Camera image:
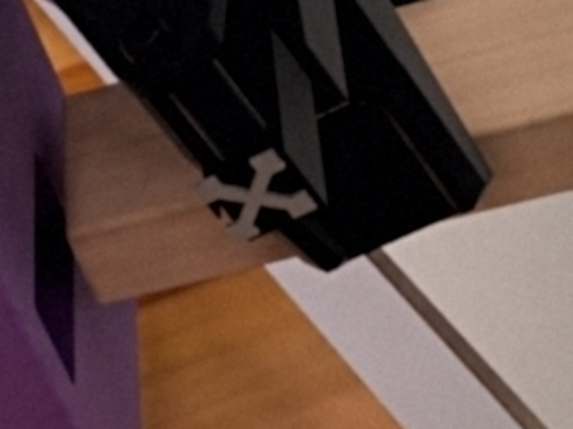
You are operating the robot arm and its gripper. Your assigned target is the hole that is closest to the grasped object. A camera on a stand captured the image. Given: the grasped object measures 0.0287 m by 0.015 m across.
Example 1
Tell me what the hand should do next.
Move the grasped object 8 mm toward the bottom of the picture and 10 mm toward the viewer. Then slide it straight in.
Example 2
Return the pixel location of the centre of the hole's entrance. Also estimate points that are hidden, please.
x=54, y=267
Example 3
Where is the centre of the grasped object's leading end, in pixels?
x=78, y=199
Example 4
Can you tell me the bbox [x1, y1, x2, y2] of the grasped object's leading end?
[59, 93, 98, 309]
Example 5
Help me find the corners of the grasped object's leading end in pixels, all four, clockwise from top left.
x=59, y=93, x=92, y=166, x=98, y=309, x=63, y=235
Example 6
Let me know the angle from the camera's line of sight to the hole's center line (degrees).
77 deg
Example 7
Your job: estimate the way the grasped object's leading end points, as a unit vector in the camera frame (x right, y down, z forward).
[-0.95, 0.24, 0.22]
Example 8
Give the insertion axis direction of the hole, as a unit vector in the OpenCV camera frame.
[-0.95, 0.24, 0.23]
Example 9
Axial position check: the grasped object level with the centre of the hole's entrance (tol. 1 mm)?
No
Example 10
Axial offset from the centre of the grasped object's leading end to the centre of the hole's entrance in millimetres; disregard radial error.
3 mm
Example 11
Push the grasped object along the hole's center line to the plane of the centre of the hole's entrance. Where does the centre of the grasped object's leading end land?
x=55, y=205
